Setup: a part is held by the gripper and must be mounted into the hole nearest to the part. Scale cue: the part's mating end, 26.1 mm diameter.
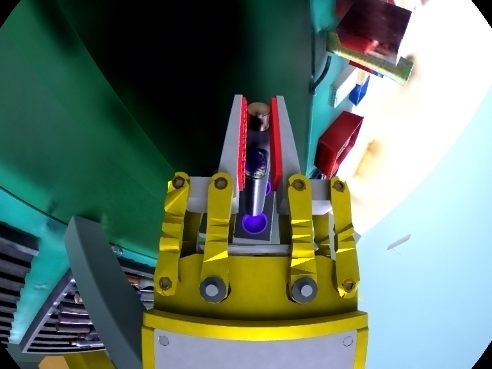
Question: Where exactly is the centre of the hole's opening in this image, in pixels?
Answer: [254, 222]
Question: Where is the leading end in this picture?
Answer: [253, 207]
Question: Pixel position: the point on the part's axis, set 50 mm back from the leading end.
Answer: [254, 186]
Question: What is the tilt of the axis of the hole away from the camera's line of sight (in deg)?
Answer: 23°
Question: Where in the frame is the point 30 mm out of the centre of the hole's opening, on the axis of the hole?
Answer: [252, 213]
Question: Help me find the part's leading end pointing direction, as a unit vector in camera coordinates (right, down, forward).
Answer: [0.00, 0.54, 0.84]
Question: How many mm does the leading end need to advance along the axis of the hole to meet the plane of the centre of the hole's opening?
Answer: Can't tell exactly from this far: about 9 to 39 mm. A closer look would settle it.
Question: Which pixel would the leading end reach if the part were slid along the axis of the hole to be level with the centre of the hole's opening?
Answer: [254, 217]
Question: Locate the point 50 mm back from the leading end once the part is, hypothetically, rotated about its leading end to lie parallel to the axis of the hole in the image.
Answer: [249, 186]
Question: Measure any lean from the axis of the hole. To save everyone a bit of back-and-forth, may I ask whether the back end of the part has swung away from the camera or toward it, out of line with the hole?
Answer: Toward
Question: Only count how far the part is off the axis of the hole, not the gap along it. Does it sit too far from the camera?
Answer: Yes.
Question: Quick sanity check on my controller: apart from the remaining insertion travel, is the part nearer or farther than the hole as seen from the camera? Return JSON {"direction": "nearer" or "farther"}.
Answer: {"direction": "farther"}
